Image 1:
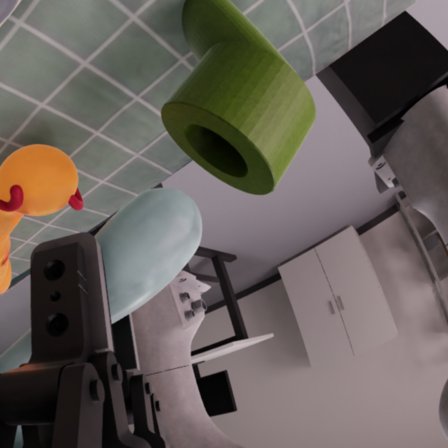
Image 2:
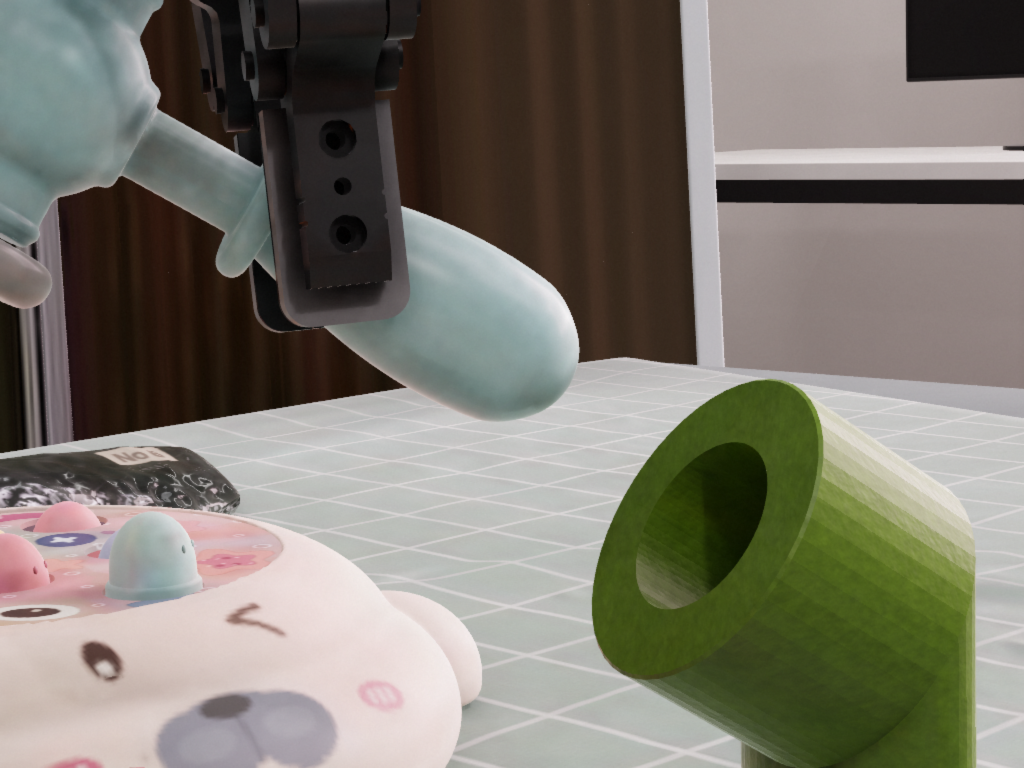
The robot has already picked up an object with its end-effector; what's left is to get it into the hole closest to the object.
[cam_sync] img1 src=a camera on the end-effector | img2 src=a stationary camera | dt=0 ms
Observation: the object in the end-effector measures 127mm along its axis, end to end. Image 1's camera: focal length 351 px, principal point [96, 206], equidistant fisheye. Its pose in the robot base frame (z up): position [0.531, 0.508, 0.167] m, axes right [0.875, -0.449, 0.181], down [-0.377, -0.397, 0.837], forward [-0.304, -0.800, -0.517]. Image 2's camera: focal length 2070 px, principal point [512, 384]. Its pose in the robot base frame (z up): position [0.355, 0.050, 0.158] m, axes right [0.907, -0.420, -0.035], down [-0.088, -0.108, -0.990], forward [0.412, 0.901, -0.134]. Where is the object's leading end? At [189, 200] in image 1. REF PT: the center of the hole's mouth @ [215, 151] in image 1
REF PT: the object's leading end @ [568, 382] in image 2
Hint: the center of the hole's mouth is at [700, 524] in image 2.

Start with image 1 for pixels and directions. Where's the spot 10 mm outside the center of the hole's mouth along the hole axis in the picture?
[203, 169]
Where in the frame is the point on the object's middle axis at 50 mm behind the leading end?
[91, 297]
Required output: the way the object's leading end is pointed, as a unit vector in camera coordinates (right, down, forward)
[0.72, -0.66, 0.19]
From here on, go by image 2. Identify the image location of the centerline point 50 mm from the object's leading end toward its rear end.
[333, 252]
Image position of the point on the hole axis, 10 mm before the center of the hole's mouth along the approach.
[659, 499]
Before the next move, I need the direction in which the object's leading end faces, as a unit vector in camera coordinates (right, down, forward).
[0.86, 0.47, 0.21]
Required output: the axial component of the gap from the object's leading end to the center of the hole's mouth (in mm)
30 mm
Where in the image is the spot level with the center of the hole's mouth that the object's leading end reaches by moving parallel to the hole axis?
[685, 456]
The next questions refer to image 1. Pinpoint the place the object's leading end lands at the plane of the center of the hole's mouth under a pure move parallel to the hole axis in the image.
[232, 141]
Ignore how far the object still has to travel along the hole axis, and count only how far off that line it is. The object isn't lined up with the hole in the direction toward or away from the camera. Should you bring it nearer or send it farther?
Farther
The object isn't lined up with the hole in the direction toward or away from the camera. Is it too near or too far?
Too near
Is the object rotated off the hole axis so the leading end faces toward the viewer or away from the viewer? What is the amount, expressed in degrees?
away, 11°
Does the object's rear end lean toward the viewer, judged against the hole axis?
yes
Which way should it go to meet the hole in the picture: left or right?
Left
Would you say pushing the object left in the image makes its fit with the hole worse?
No
